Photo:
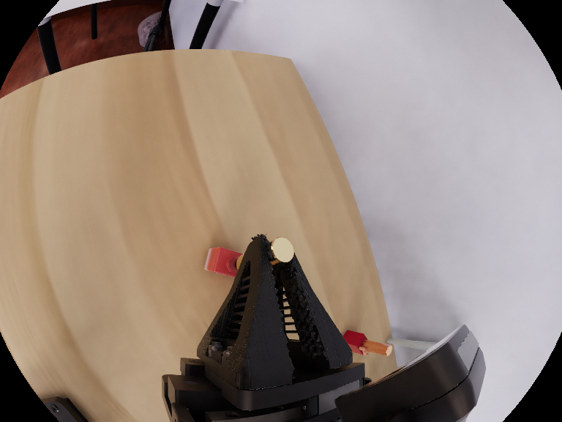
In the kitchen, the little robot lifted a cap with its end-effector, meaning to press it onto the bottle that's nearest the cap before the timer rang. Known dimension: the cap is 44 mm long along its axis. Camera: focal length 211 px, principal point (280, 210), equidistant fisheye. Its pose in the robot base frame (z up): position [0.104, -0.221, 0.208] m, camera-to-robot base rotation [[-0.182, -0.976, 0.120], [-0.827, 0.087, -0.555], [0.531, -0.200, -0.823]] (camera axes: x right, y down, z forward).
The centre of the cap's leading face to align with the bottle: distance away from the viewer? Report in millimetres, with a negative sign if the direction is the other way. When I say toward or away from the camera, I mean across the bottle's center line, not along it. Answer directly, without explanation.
0
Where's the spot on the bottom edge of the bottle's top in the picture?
(238, 270)
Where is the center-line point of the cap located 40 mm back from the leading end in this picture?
(279, 251)
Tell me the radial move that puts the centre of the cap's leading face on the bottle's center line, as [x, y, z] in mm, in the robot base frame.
[0.2, -0.3, 0.0]
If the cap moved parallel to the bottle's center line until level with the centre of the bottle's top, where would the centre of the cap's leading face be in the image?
(238, 264)
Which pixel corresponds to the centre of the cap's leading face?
(247, 265)
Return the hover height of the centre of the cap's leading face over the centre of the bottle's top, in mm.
19 mm
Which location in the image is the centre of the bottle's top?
(238, 264)
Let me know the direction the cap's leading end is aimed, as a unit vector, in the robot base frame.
[-0.20, 0.11, -0.97]
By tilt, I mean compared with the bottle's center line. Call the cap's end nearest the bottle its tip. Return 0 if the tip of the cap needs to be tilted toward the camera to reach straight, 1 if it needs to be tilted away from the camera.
1
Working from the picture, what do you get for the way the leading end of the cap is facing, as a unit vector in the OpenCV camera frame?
[-0.57, 0.40, 0.72]
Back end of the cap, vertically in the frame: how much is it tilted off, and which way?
13°, up
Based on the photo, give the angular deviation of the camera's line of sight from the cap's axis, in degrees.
29°
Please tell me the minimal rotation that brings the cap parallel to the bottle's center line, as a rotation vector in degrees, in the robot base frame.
[-6, -12, 0]
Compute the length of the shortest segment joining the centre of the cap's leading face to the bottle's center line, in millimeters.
0 mm
